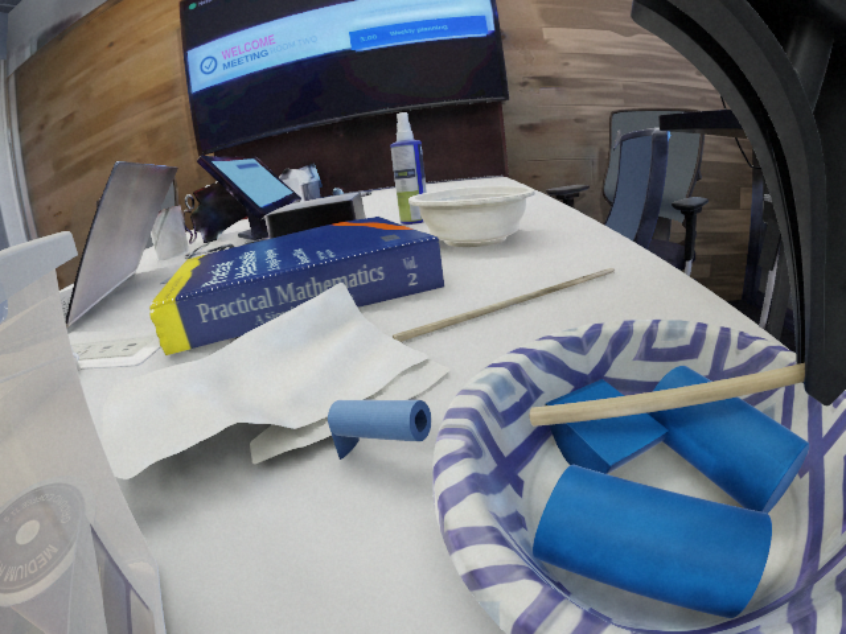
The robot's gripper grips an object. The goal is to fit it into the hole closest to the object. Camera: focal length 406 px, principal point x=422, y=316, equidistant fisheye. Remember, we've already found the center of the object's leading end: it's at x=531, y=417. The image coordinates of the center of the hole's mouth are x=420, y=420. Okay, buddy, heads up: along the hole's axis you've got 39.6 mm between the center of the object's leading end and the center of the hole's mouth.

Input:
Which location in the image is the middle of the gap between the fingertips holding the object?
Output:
x=811, y=392

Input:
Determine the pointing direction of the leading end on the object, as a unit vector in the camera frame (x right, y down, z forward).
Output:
[-0.83, 0.19, 0.52]

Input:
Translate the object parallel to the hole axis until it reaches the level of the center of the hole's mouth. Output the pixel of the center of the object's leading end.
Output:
x=424, y=417

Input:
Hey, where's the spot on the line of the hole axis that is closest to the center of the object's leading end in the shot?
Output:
x=529, y=420

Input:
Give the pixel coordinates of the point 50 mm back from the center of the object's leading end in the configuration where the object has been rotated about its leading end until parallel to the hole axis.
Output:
x=692, y=406

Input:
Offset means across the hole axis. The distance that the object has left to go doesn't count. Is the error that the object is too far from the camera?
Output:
Yes

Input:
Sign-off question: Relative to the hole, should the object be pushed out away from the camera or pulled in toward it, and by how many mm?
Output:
In toward the camera, 2 mm

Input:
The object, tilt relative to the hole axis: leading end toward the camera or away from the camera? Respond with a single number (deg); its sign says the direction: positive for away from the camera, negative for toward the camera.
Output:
2

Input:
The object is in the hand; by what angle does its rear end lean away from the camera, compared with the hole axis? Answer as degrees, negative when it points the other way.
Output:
-2

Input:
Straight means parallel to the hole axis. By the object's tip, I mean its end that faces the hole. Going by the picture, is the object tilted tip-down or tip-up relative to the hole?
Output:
tip-down

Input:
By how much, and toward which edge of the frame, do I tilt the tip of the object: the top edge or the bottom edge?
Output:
4° toward the top edge
